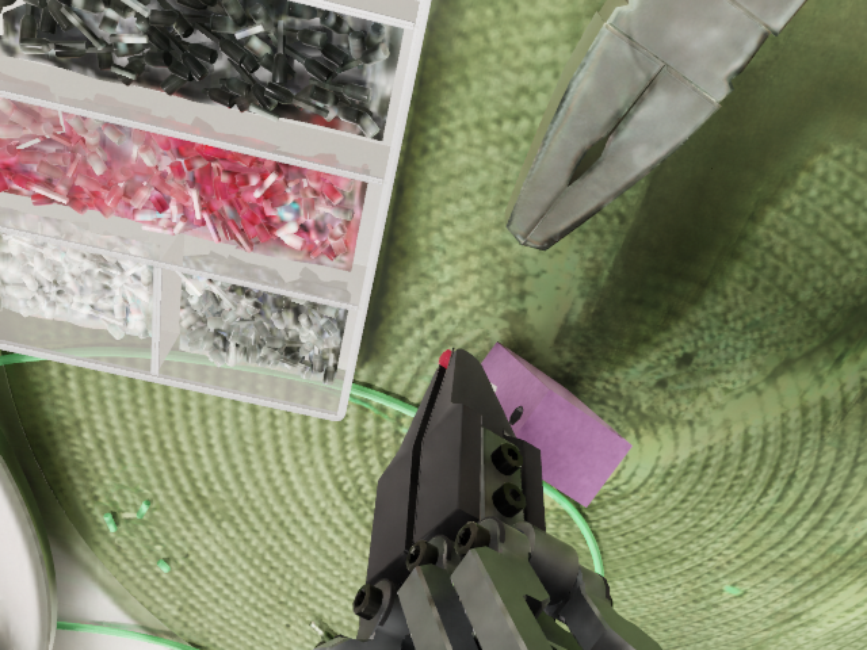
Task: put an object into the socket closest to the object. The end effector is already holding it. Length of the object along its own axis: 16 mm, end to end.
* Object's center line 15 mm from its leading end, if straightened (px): (444, 358)

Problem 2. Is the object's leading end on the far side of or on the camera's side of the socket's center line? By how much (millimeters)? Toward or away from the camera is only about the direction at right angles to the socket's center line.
Camera's side, 4.2 mm

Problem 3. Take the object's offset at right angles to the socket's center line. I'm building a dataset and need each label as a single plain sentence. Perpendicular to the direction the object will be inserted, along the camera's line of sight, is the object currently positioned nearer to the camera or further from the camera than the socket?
It is positioned nearer to the camera.
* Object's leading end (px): (493, 391)
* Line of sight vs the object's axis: 67°
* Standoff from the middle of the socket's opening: 10.2 mm
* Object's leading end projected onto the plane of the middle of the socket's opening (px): (526, 413)
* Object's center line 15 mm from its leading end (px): (444, 357)
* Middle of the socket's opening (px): (516, 415)

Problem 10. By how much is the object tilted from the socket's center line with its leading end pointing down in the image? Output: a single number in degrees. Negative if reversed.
1
